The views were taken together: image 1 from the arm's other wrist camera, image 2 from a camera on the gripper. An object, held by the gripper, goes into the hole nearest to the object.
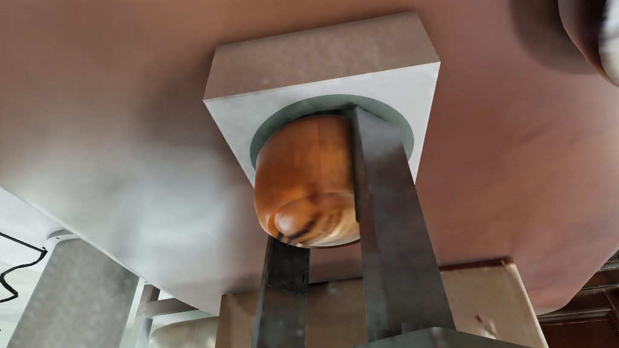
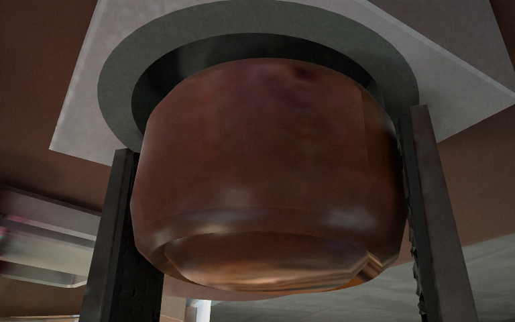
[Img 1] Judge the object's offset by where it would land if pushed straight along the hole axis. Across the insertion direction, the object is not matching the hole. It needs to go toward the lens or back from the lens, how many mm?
Back from the lens, 0.9 mm.

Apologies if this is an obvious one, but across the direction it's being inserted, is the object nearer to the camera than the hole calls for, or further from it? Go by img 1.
nearer

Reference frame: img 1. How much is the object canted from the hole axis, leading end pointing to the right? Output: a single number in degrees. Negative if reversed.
-1

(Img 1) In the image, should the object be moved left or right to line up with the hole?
Right
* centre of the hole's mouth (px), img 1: (331, 158)
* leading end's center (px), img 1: (321, 158)
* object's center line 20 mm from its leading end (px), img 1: (324, 190)
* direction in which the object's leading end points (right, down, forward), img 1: [-0.05, -0.80, 0.59]
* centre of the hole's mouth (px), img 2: (257, 125)
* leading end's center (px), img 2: (269, 135)
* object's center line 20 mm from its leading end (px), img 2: (267, 198)
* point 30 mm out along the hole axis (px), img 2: (253, 227)
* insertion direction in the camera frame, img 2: [0.03, -0.87, 0.49]
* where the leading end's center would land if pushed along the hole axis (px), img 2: (269, 133)
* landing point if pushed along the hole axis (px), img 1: (321, 158)
